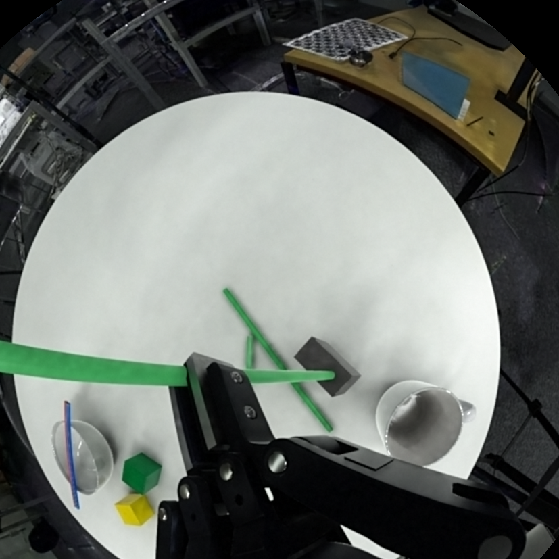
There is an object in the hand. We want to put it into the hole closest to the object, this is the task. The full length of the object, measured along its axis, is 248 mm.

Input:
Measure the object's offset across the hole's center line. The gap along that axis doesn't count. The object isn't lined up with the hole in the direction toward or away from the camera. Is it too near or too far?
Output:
Too near

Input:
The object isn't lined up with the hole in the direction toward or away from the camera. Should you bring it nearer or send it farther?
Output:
Farther
